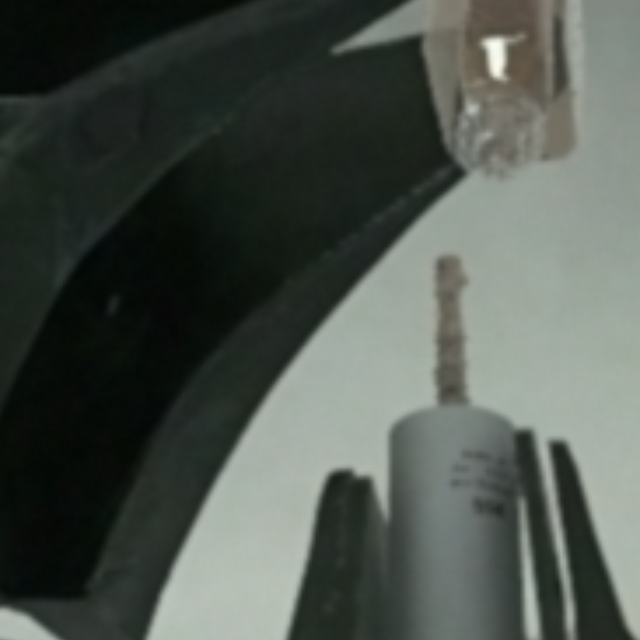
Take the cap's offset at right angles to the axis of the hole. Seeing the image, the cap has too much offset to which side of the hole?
The left
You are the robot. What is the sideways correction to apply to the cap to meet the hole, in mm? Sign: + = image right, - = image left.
+5.3 mm
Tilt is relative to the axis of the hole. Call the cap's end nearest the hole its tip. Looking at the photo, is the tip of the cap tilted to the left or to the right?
To the left.
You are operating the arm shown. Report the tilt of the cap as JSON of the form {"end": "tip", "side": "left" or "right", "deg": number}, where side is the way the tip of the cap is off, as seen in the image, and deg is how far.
{"end": "tip", "side": "left", "deg": 5}
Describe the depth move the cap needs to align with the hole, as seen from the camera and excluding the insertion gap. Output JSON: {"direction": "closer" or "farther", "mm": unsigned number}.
{"direction": "closer", "mm": 2.5}
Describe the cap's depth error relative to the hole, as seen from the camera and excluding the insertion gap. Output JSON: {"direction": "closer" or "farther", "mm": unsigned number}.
{"direction": "farther", "mm": 2.5}
